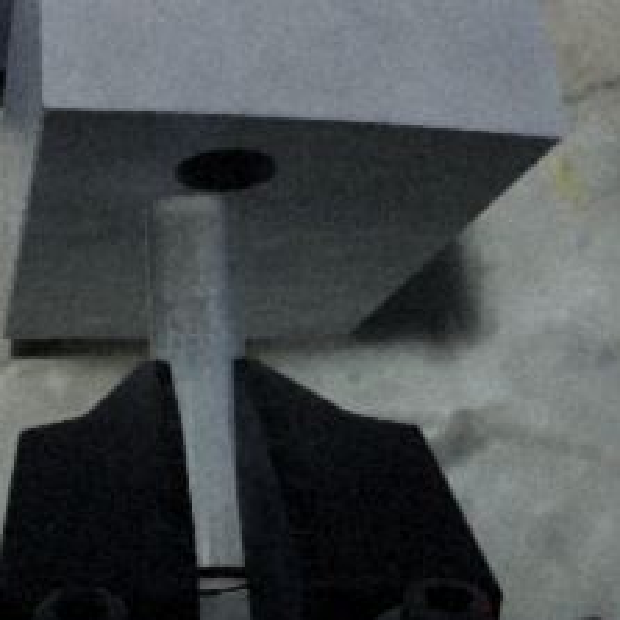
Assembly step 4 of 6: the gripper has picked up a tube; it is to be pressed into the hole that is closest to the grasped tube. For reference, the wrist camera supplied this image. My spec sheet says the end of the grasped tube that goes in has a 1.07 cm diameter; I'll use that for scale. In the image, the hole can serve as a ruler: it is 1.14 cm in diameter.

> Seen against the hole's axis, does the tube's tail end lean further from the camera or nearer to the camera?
Nearer

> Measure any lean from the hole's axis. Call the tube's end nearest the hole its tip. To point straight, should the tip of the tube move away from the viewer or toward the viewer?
toward

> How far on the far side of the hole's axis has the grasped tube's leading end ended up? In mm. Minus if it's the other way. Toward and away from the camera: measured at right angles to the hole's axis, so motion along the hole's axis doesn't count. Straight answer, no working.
8
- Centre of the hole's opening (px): (226, 171)
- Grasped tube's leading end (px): (189, 210)
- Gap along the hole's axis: 1 mm
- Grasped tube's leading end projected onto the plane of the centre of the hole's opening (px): (188, 202)
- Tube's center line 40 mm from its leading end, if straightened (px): (211, 553)
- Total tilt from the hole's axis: 6 degrees
